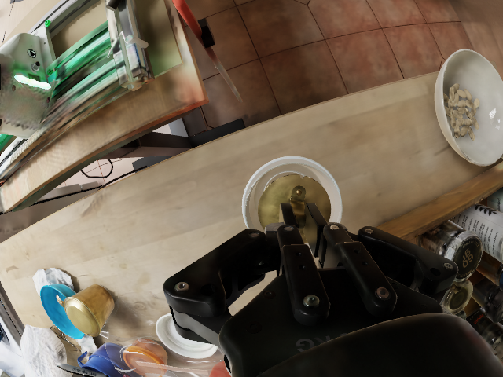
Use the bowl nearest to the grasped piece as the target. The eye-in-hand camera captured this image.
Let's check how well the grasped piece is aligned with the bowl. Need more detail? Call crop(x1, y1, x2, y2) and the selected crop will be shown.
crop(200, 110, 400, 310)
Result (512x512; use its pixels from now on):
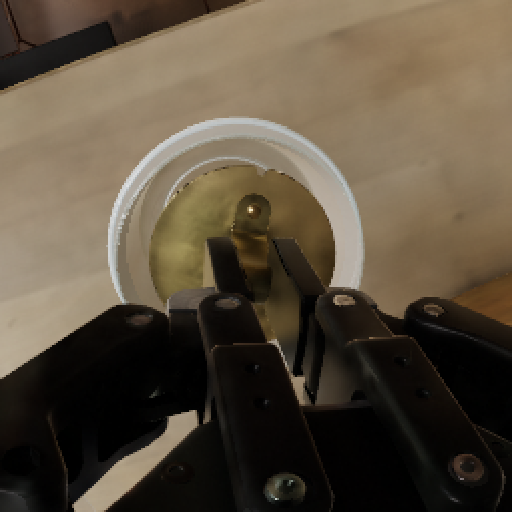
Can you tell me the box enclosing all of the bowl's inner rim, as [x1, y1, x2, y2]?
[118, 138, 360, 374]
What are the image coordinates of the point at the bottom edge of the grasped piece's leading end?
(238, 344)
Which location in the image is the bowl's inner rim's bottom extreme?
(235, 375)
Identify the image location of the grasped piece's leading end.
(242, 257)
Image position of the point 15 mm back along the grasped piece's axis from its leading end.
(246, 271)
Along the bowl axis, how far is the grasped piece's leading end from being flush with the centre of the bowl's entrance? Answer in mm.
Can't tell exactly from this far: roughly 8 to 30 mm. A closer look would help.
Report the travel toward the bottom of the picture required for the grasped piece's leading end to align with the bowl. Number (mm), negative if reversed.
+4.4
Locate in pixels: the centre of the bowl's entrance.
(241, 261)
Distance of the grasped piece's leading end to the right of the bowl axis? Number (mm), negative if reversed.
-0.7
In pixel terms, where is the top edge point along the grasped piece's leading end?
(245, 163)
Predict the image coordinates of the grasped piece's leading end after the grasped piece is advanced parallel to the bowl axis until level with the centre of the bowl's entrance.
(239, 249)
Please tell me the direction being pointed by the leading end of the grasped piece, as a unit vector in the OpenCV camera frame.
[0.11, -0.18, 0.98]
